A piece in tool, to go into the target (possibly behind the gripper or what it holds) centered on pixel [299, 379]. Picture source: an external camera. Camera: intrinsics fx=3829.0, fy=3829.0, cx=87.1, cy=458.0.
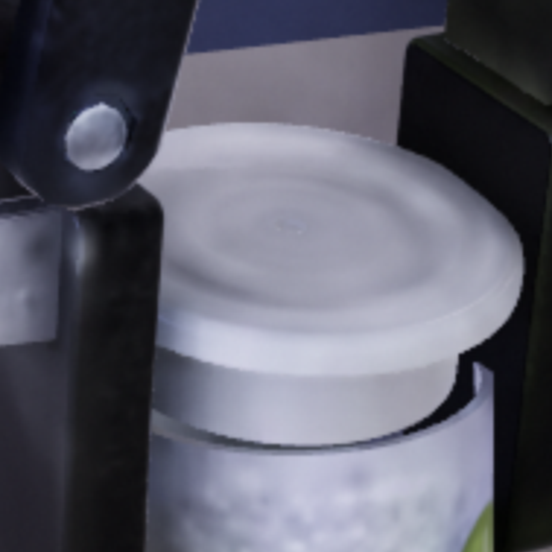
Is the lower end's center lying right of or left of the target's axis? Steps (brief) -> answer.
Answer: Lower end at (276, 351), target at (299, 379)
Gap along the axis ≈ 3.4 mm
Pushed straight in, it lands at (277, 392)
Its miss has a component of 22.4 px left
Scale that way ≈ 13.05 px/mm
Offset = 22.4 / 13.05 = 1.7 mm
=> Left
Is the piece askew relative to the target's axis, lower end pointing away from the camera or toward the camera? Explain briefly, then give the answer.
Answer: If it were straight, the piece would be seen about 68° from end-on
It's seen about 60° from end-on
Its top leans 68 - 60 = 8° toward the camera, so its lower end points away from the camera
=> Away
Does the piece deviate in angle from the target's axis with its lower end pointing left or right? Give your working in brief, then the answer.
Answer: Lower end at (276, 351)
10 mm back along its center line: (290, 235)
If it were straight, that would be at (273, 227)
The difference has a component of 16.0 px right
At about 13.37 px/mm, that's 16.0 / 13.37 = 1.2 mm
Its top leans asin(1.2 / 10) = 7° that way, so its lower end points left
=> Left
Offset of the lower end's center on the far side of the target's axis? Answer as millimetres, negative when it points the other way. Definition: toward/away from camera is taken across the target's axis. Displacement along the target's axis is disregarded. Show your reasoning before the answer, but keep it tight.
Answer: Lower end at (276, 351), target at (299, 379)
Gap along the axis ≈ 3.4 mm
Pushed straight in, it lands at (277, 392)
Its miss has a component of 12.5 px toward the camera
Scale that way ≈ 4.92 px/mm
Offset = 12.5 / 4.92 = 2.5 mm
=> -2.5
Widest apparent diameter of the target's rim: 361 px
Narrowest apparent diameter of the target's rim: 135 px
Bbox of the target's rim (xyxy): [120, 314, 481, 450]
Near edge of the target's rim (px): (301, 451)
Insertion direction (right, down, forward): [0.04, 0.92, 0.39]
